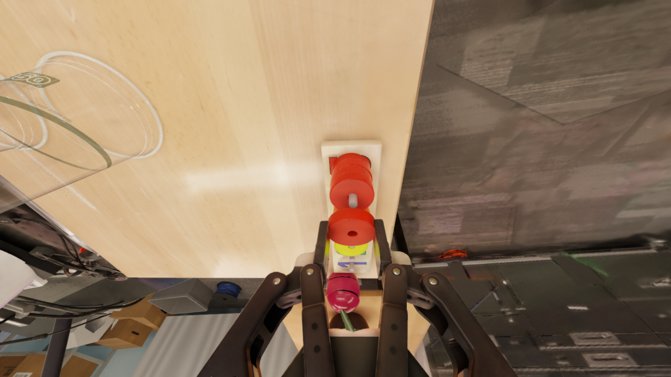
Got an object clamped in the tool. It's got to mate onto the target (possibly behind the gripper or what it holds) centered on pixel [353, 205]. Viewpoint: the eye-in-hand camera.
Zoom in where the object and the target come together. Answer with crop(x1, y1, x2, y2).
crop(290, 180, 390, 280)
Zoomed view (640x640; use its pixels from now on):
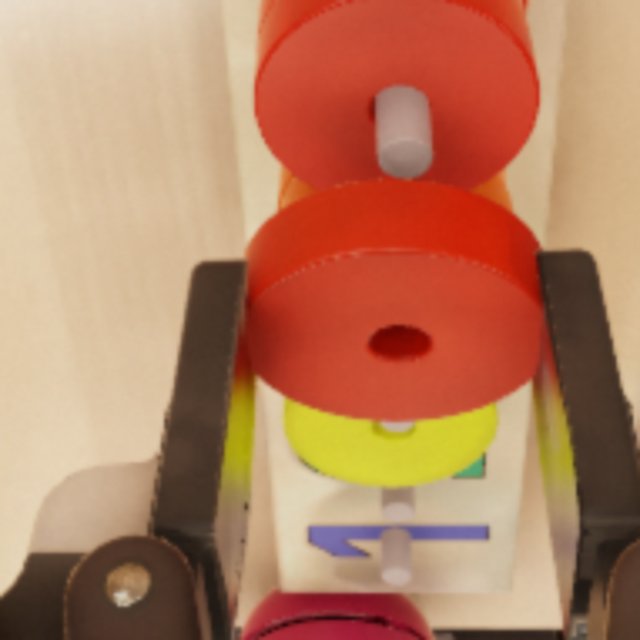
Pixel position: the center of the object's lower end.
(393,272)
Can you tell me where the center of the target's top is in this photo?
(405,161)
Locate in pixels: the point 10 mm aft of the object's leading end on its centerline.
(394,342)
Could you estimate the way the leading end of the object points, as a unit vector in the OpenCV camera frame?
[0.04, -0.72, 0.70]
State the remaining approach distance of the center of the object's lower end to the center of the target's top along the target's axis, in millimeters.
9.2 mm
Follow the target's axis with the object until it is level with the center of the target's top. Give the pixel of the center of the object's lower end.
(391,218)
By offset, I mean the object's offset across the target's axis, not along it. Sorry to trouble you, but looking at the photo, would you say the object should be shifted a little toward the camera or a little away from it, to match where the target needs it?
toward
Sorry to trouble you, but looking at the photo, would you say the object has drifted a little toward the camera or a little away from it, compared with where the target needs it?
away
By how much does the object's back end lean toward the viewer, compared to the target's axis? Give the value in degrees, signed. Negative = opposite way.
-7
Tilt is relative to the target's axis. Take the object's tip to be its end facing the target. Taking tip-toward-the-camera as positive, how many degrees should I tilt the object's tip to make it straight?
-7 degrees
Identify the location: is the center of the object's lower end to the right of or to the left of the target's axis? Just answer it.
left
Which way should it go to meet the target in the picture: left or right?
Right
